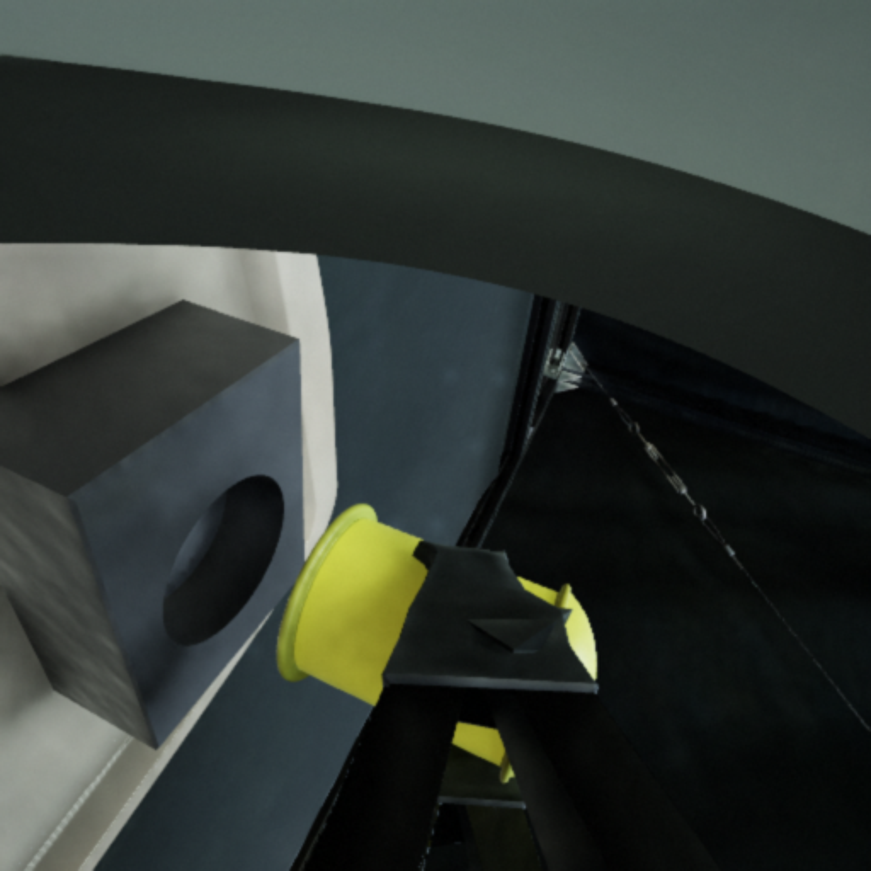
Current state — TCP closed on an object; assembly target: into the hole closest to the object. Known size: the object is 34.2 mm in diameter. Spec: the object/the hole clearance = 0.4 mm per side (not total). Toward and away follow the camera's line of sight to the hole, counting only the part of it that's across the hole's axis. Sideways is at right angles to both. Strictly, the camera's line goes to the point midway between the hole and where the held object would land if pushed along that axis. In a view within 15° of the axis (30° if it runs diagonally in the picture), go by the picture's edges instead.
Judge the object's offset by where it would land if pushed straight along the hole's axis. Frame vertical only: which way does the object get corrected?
Toward the bottom
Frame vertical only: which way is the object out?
Toward the top
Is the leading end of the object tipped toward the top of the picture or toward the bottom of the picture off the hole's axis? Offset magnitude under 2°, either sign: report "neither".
neither
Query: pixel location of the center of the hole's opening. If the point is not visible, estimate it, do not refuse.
(231, 558)
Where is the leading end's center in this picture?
(329, 588)
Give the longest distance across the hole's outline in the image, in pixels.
190 px
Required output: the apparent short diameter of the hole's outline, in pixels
86 px
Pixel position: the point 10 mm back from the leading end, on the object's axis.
(376, 608)
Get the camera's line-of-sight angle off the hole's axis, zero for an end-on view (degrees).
62°
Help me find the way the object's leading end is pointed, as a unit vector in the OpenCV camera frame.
[-0.91, -0.31, 0.26]
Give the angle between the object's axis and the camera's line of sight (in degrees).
71°
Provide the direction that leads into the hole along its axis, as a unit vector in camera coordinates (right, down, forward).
[-0.91, -0.33, 0.25]
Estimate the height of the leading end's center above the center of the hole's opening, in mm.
21 mm
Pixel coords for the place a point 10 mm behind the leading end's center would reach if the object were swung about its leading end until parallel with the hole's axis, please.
(376, 609)
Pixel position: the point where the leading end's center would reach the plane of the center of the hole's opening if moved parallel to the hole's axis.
(236, 546)
